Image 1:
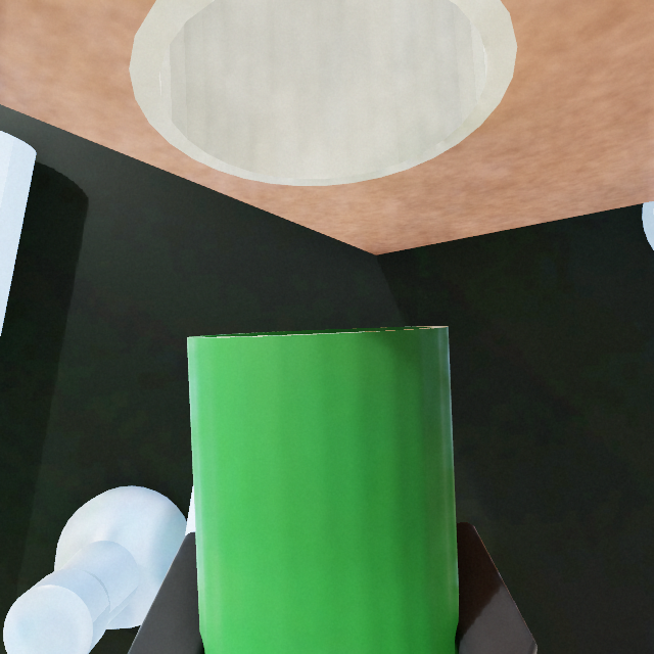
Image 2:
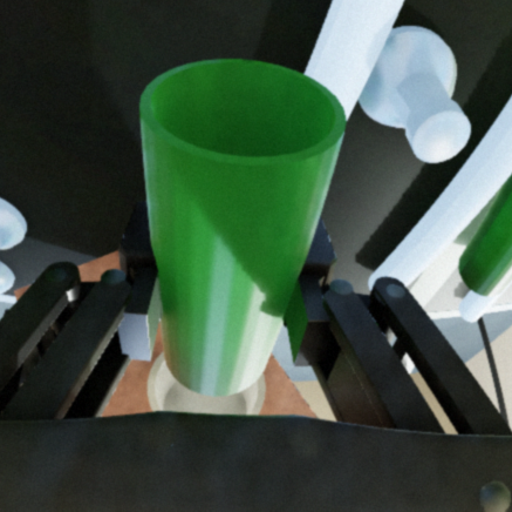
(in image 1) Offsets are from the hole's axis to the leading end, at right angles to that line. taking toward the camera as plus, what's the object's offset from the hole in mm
-4.9 mm
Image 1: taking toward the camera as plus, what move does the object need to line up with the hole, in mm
+4.9 mm
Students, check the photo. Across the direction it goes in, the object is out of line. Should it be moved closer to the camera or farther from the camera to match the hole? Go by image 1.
Closer
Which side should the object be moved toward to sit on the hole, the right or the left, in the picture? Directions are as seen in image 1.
right
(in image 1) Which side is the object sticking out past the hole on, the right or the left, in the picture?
left
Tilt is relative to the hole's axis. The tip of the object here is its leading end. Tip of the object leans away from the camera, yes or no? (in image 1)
No
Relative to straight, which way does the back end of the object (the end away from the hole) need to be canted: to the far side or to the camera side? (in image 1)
Camera side
